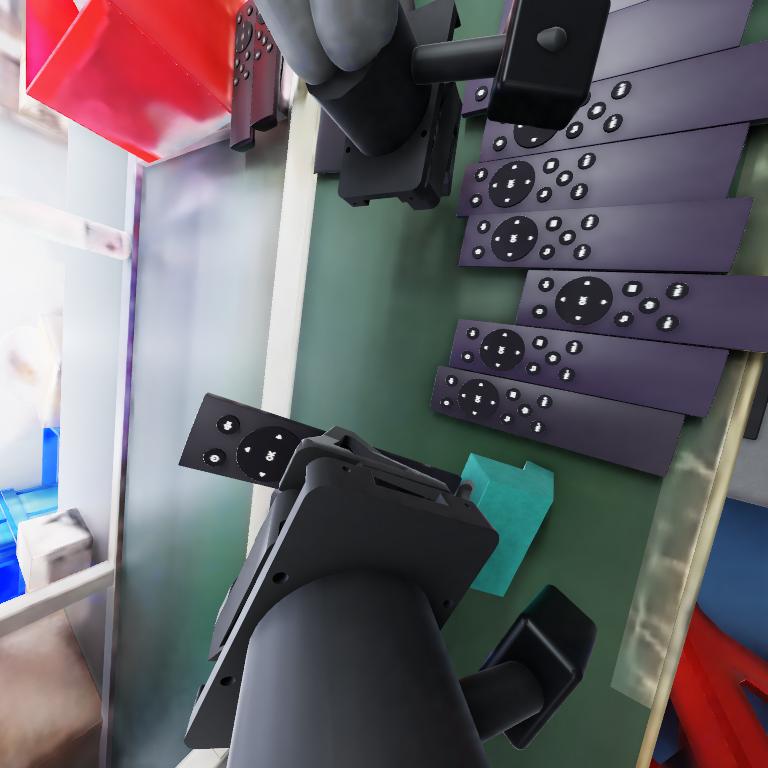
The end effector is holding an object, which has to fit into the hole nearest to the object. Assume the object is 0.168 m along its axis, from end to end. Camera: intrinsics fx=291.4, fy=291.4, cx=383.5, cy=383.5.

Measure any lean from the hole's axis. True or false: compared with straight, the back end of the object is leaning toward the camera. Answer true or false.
true

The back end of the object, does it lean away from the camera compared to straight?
No

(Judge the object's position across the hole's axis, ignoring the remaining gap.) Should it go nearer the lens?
Yes

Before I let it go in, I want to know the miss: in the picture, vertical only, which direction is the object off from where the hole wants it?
Up

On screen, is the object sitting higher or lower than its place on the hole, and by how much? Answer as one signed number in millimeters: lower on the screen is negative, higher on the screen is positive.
+6 mm

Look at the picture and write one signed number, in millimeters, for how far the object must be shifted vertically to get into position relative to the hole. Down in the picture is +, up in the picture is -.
+6 mm
